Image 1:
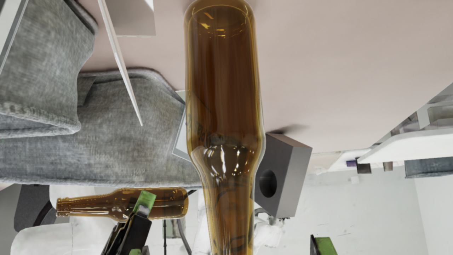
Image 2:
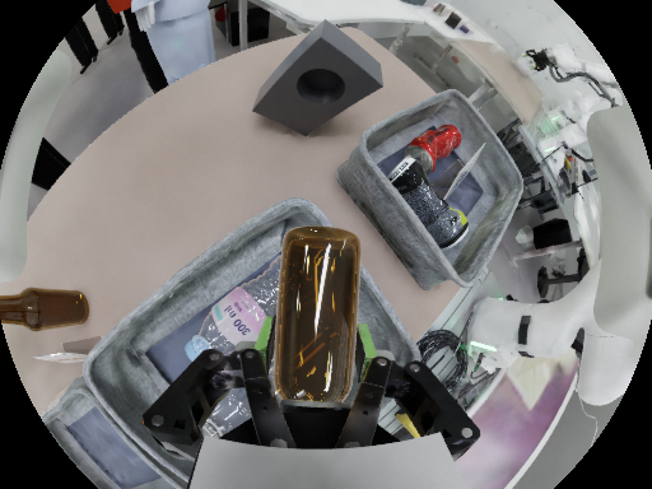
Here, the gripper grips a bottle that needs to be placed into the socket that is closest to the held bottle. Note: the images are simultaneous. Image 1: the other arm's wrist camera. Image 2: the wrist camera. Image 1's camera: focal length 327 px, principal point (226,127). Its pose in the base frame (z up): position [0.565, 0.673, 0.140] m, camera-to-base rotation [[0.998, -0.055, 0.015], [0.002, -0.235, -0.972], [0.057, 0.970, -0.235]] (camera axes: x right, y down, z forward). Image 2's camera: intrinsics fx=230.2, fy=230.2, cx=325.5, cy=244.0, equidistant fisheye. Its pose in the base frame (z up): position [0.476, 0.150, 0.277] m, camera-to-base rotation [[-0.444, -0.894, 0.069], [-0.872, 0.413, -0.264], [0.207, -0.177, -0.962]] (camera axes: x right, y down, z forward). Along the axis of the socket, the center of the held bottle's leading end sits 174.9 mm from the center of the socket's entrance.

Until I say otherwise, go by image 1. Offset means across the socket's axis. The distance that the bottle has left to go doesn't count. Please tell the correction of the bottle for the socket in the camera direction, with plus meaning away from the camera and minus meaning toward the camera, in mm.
-10.4 mm
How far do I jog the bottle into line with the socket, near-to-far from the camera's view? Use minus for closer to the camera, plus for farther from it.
-10.4 mm
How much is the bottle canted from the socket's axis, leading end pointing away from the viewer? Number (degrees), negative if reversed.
-1
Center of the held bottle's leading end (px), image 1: (183,202)
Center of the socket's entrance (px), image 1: (267,183)
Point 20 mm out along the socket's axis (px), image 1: (259,183)
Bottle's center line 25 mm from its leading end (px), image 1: (169,202)
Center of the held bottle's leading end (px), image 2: (322,234)
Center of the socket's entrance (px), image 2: (320,87)
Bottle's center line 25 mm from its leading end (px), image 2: (320,271)
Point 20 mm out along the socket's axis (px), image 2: (318,98)
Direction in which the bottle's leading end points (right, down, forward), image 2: [0.07, -0.98, 0.19]
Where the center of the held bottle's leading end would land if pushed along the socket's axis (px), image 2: (337,71)
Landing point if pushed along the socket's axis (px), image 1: (265,198)
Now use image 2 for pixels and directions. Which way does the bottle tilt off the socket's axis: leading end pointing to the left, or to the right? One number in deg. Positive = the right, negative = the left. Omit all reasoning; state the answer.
-1
